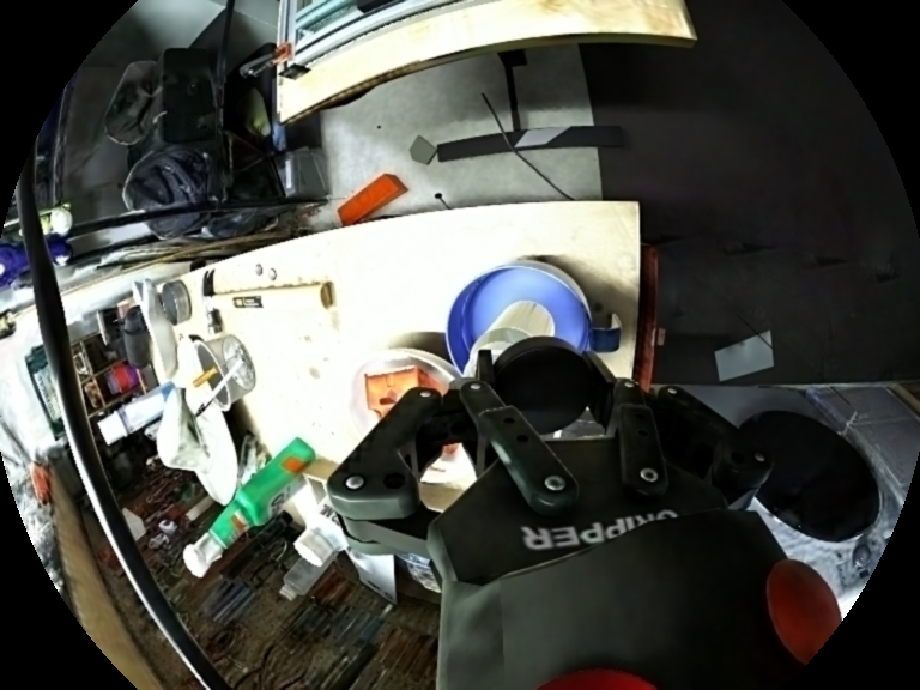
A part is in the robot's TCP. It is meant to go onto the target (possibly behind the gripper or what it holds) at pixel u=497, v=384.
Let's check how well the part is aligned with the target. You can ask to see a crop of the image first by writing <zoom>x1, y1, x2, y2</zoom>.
<zoom>400, 220, 680, 500</zoom>
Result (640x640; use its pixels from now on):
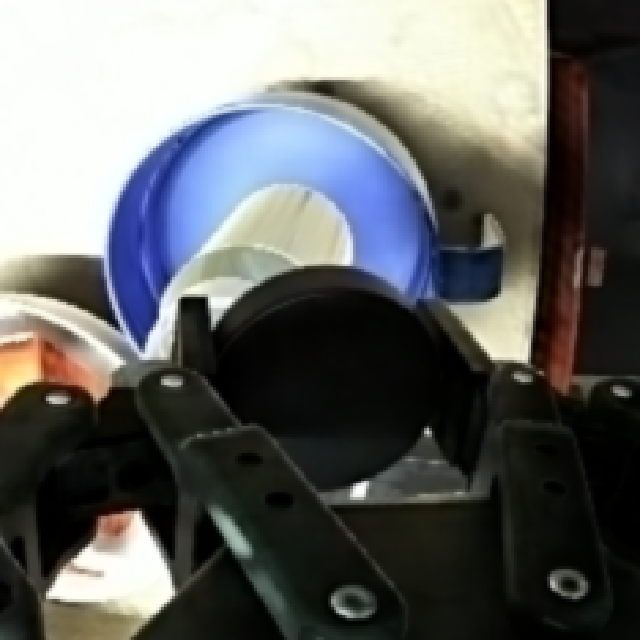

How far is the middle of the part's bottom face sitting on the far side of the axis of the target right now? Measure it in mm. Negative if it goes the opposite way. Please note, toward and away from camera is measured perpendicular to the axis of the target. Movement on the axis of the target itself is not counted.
-15.3

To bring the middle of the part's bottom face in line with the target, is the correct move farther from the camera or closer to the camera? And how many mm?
farther, 15.3 mm
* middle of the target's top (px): [223, 375]
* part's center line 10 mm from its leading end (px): [324, 397]
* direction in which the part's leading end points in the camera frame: [0.05, -0.42, 0.90]
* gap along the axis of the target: 9.7 mm
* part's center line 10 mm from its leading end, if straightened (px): [310, 394]
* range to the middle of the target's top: 17.6 cm
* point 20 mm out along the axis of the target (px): [201, 418]
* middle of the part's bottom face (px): [316, 371]
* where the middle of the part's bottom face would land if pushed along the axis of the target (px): [321, 352]

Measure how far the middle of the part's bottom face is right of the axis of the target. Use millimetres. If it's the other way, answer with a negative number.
19.2
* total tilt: 17 deg
